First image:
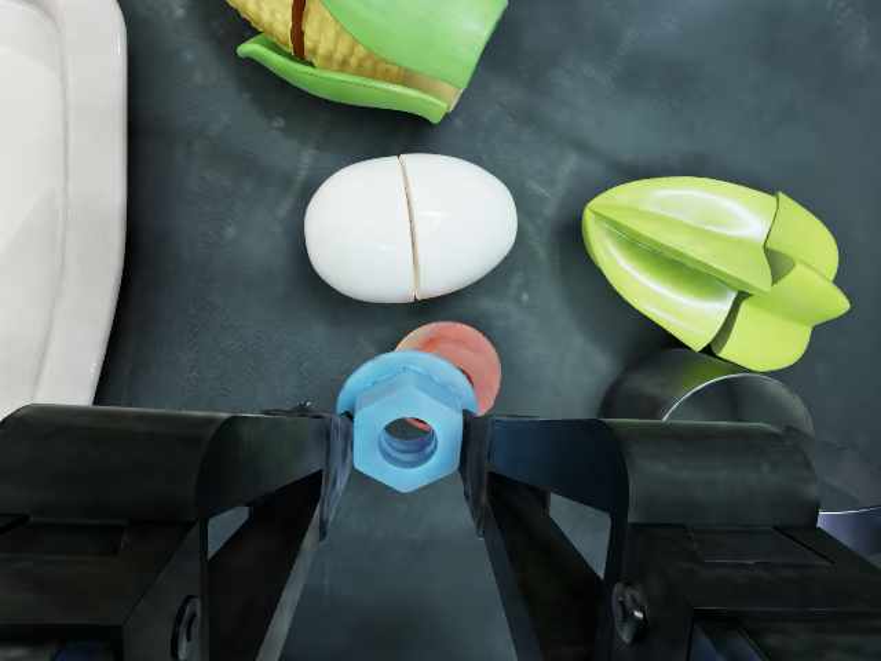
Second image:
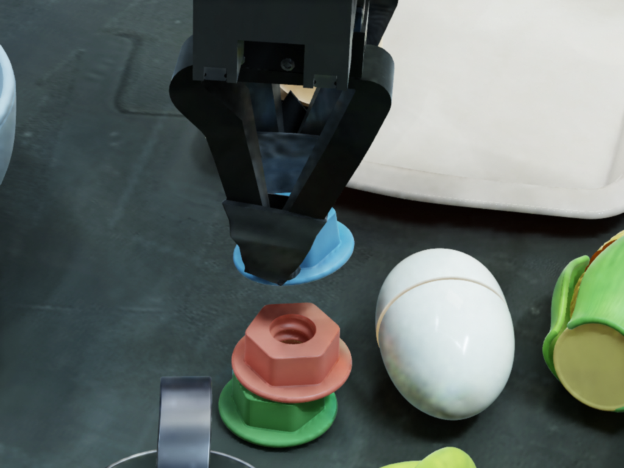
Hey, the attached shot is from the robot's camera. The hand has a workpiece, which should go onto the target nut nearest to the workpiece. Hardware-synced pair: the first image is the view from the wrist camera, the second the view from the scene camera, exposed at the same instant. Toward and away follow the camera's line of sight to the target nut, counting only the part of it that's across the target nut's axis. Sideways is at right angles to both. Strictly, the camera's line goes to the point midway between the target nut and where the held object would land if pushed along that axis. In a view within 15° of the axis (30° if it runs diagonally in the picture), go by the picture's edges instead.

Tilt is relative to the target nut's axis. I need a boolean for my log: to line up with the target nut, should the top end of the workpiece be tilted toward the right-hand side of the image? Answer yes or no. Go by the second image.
yes

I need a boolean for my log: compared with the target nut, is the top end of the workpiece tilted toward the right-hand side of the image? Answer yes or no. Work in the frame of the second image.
no

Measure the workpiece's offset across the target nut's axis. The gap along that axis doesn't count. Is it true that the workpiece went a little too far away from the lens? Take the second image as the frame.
Yes

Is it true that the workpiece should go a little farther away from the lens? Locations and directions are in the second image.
No

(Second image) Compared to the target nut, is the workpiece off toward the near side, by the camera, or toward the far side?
Toward the far side, 13.5 mm.

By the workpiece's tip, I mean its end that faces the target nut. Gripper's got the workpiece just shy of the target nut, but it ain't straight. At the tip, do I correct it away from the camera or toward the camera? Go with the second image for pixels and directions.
Away

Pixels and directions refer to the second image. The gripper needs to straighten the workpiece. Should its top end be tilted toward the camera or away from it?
toward

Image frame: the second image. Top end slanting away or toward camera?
away
